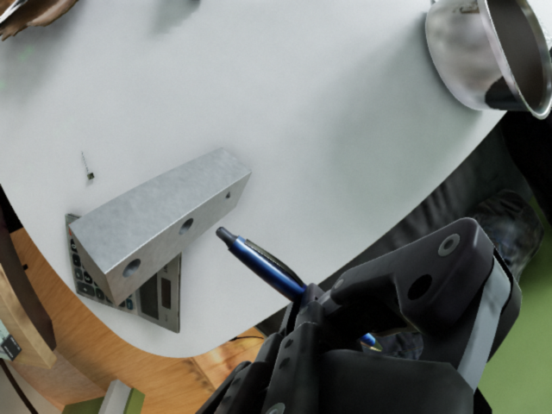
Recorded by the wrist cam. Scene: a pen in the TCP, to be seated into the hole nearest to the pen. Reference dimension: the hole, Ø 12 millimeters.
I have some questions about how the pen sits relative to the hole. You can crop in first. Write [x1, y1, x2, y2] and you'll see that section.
[140, 160, 260, 280]
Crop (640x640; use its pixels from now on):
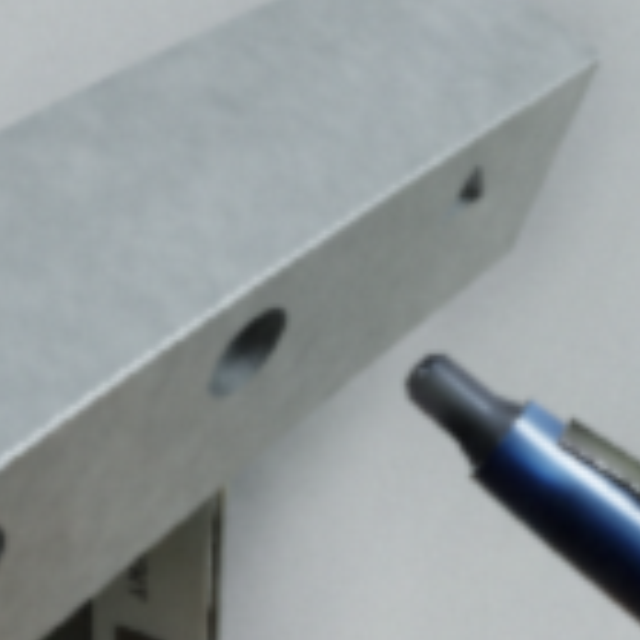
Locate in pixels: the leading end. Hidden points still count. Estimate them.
(414, 366)
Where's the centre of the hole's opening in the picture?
(248, 353)
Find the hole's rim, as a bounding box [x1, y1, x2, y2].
[208, 307, 286, 398]
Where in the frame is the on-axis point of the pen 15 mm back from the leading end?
(530, 462)
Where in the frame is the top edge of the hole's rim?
(283, 309)
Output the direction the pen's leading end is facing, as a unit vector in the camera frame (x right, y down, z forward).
[-0.76, -0.64, -0.11]
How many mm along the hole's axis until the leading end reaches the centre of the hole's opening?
16 mm
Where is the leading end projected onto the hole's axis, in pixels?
(361, 449)
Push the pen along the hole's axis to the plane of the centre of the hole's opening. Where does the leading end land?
(297, 269)
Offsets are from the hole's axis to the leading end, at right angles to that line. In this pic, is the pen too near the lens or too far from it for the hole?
Too near
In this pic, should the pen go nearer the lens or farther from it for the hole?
Farther
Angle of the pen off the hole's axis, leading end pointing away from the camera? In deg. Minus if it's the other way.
-13
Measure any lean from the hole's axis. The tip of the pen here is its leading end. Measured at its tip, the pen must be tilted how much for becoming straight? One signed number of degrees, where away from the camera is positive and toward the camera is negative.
+13°
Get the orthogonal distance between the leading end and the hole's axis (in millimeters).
11
